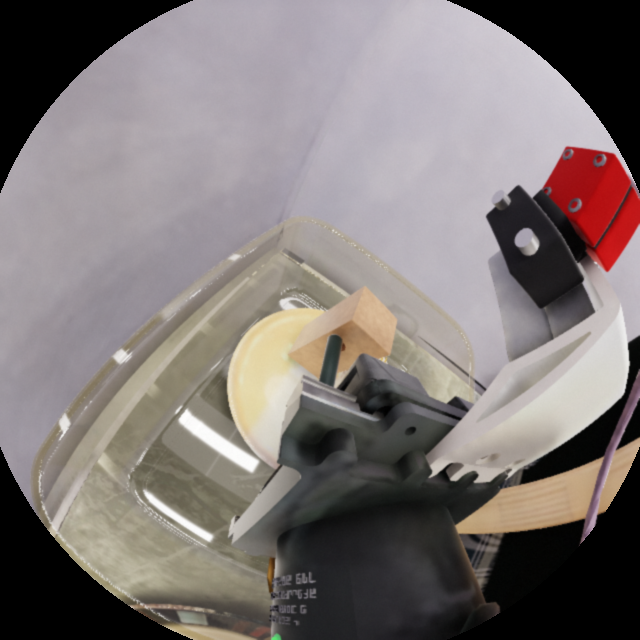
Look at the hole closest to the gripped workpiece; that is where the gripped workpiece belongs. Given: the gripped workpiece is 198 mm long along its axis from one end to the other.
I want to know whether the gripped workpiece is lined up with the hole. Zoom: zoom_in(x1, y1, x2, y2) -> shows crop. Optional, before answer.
zoom_in(300, 310, 400, 410)
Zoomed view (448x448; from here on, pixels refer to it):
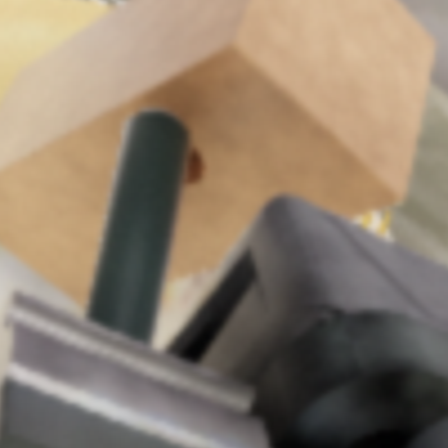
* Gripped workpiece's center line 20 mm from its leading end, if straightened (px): x=125, y=202
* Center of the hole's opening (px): x=160, y=156

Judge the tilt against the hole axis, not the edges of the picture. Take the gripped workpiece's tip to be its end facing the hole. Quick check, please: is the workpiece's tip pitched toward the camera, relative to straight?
No

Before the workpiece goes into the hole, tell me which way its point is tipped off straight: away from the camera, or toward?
Away
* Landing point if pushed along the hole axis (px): x=164, y=112

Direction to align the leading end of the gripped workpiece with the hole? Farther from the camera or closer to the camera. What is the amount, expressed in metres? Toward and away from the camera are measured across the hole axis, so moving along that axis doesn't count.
0.0133 m farther

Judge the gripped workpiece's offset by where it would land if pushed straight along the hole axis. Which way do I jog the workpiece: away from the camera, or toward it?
away
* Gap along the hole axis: 0.0023 m
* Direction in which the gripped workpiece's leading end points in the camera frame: [0.19, -0.69, 0.70]
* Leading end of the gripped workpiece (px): x=160, y=120
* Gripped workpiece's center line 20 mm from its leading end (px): x=144, y=204
